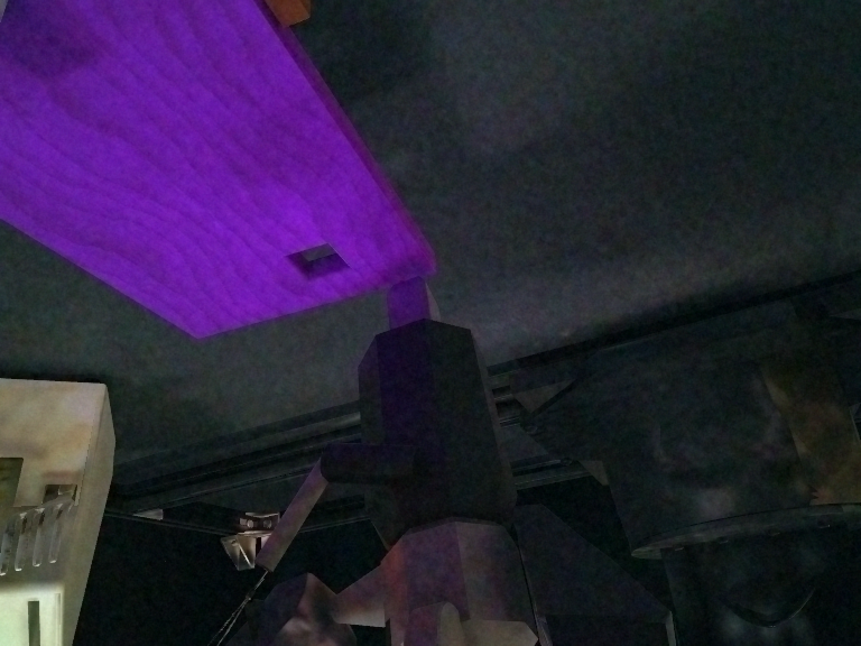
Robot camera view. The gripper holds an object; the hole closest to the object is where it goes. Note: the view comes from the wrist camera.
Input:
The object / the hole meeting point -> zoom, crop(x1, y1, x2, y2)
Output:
crop(160, 80, 590, 510)
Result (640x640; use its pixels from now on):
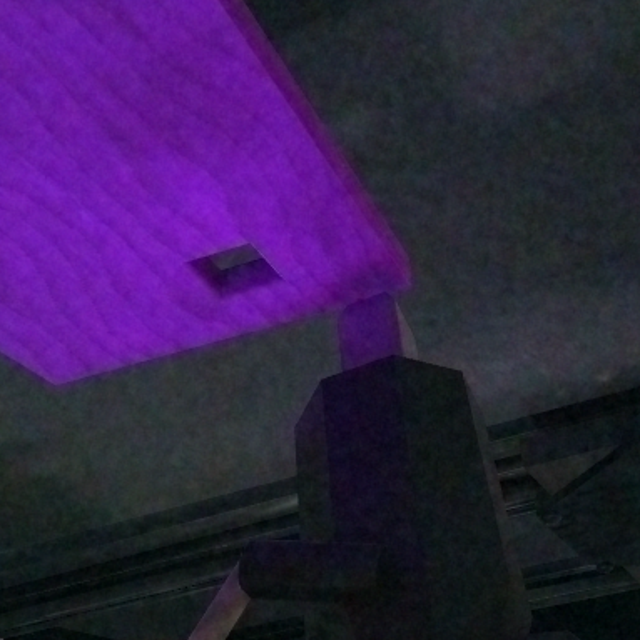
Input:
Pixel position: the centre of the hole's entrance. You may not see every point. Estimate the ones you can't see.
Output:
(234, 273)
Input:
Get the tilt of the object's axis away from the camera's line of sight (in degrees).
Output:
43
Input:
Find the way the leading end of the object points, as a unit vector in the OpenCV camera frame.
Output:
[-0.12, -0.71, 0.70]
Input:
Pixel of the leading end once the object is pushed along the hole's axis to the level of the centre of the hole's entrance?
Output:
(370, 282)
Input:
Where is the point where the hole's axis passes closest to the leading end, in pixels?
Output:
(235, 304)
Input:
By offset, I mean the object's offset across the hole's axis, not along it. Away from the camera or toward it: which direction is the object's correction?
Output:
Toward the camera.
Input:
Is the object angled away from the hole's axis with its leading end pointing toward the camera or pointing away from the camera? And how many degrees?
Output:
16° away
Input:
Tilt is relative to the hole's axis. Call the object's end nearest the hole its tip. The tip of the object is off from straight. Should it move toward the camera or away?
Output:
toward
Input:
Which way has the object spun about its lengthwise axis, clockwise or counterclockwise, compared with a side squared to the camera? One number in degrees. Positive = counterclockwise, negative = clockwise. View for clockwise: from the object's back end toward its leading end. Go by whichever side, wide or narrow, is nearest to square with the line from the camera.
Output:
15
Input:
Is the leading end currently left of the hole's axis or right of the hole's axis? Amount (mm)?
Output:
22.3 mm right
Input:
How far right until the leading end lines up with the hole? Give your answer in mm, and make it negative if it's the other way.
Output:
-22.3
